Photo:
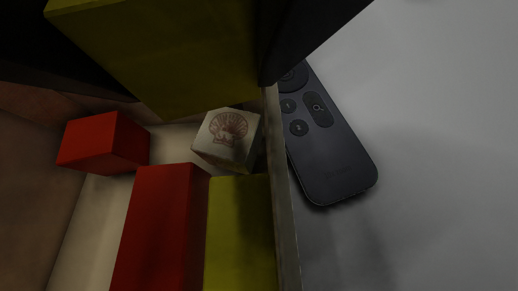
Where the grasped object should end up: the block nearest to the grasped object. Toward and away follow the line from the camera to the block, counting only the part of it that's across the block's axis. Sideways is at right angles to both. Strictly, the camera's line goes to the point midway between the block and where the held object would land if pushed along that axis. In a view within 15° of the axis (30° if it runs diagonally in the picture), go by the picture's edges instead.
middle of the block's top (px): (226, 130)
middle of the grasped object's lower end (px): (207, 75)
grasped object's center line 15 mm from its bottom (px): (185, 26)
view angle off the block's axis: 31.3°
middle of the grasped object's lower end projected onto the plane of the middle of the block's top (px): (230, 126)
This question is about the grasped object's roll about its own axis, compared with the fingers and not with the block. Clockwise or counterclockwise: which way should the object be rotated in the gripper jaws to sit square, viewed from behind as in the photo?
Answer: Clockwise
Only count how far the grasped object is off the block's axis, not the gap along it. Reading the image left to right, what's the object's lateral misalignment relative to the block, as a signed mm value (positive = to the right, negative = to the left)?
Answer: +2.5 mm
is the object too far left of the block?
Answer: no
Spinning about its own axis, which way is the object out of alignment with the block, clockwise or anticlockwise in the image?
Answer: It's out anticlockwise.
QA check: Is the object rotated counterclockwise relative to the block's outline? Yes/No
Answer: Yes
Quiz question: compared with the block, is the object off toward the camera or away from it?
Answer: Away from it
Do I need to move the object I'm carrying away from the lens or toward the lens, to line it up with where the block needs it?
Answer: I need to move it toward the lens.
